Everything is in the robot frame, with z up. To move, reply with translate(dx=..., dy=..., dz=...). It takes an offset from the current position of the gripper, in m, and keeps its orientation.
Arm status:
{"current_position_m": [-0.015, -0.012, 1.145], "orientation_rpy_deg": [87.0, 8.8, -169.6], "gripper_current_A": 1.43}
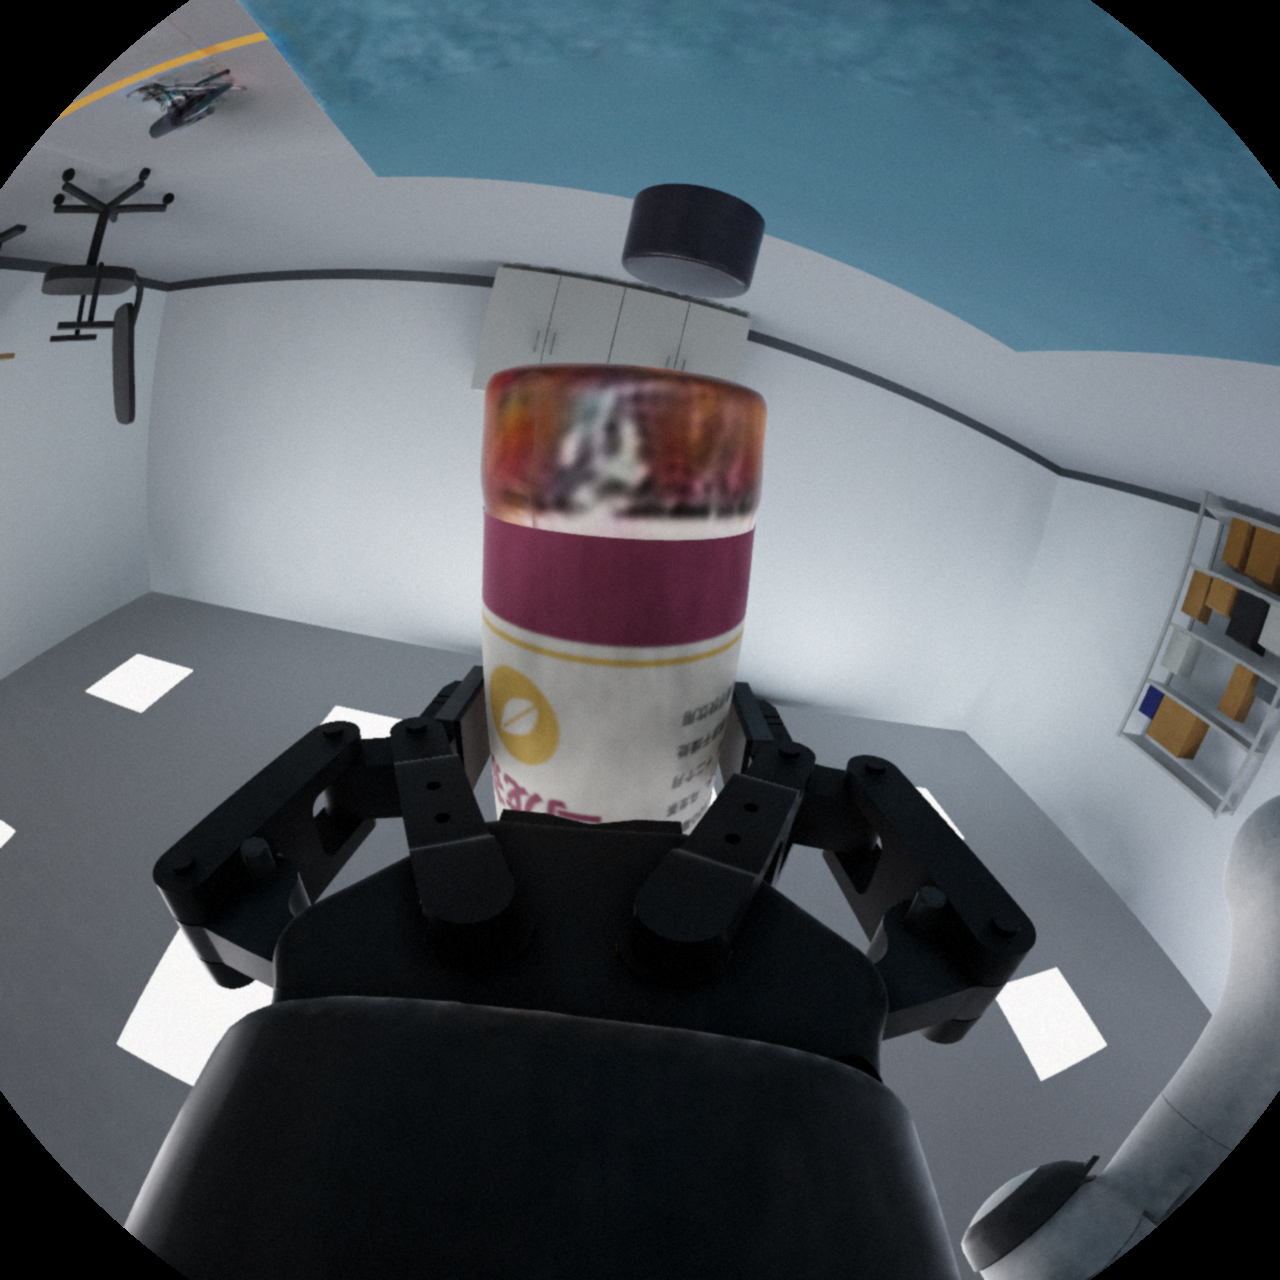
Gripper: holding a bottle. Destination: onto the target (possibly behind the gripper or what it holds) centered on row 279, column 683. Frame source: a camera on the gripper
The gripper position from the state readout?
[-0.015, -0.012, 1.145]
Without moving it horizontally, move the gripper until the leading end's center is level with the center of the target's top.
translate(dx=0.000, dy=0.000, dz=-0.026)
